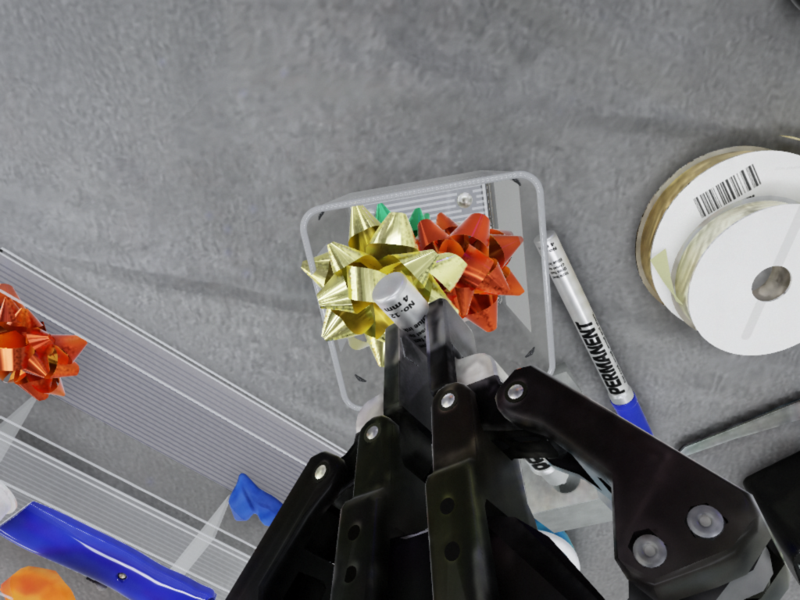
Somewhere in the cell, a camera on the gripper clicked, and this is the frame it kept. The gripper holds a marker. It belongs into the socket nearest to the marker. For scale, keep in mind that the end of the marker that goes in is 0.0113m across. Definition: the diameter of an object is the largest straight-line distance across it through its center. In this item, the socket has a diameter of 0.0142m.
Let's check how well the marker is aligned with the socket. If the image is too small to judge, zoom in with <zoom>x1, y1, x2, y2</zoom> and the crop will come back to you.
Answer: <zoom>530, 440, 630, 540</zoom>
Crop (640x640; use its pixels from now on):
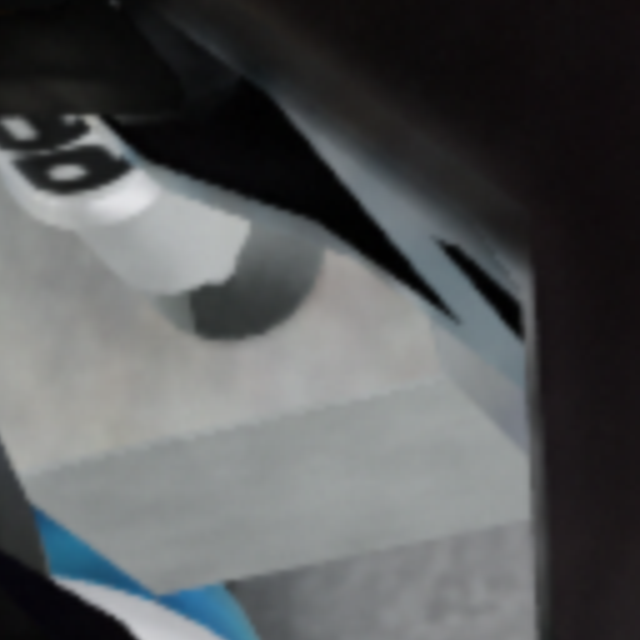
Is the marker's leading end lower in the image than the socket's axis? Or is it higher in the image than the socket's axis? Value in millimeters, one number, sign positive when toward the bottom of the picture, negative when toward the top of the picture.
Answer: 3.7
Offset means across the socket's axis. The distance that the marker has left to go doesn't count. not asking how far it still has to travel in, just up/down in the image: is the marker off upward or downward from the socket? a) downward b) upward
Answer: a
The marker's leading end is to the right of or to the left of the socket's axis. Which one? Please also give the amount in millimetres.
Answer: Right, 0.5 mm
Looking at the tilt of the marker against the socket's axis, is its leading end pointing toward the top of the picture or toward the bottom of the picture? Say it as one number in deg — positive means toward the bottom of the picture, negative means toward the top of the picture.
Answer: 7
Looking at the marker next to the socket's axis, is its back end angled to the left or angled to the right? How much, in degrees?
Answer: Left, 2 degrees
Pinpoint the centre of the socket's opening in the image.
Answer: (225, 241)
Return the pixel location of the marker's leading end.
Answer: (221, 269)
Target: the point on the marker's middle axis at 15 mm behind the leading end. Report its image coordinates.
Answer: (132, 170)
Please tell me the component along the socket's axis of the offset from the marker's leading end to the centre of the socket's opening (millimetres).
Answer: 4.5 mm
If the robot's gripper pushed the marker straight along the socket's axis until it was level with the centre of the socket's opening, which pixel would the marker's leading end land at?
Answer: (243, 289)
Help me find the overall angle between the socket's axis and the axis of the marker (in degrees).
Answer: 7 degrees
